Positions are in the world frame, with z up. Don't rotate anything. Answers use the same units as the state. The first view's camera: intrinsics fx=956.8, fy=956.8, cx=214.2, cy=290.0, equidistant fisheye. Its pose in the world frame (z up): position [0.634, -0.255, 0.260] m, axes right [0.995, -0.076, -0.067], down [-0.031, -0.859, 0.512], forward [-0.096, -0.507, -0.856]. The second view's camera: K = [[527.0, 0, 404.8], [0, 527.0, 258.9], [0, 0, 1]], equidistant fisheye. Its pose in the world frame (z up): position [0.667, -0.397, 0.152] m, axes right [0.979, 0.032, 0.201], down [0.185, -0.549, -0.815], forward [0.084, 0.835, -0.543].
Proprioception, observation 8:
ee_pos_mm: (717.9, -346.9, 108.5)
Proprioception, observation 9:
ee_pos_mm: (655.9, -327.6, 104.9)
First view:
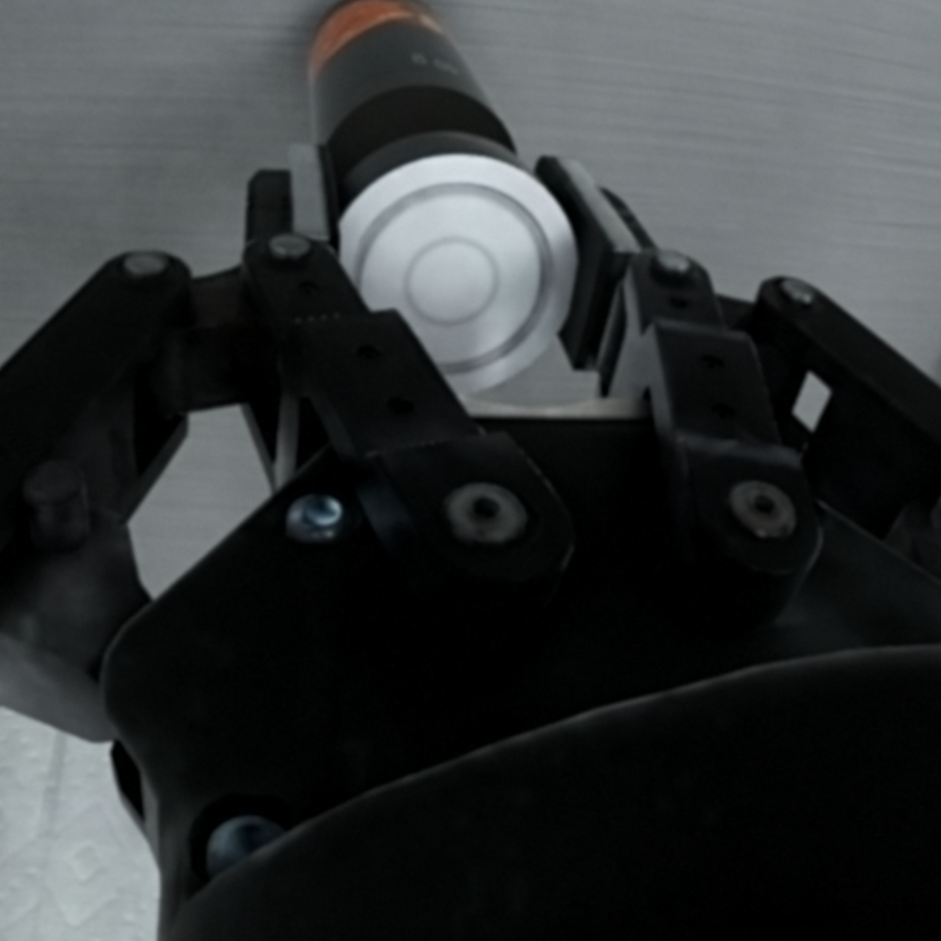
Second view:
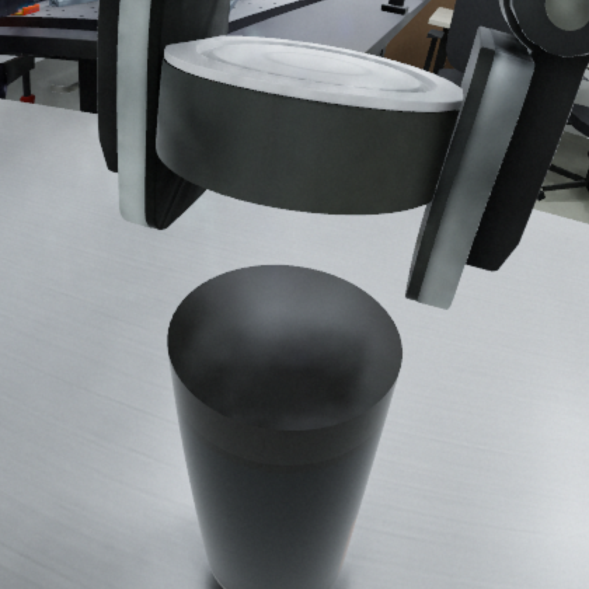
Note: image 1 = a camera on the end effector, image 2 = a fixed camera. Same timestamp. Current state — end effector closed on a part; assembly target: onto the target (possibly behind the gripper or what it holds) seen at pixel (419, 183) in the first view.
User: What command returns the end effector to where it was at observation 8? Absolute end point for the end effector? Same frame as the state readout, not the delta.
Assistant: (717.9, -346.9, 108.5)
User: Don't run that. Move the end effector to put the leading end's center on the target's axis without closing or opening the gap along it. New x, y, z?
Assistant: (656.7, -330.1, 104.9)
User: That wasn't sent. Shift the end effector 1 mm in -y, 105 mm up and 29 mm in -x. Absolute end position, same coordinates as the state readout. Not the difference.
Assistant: (626.9, -328.6, 209.9)
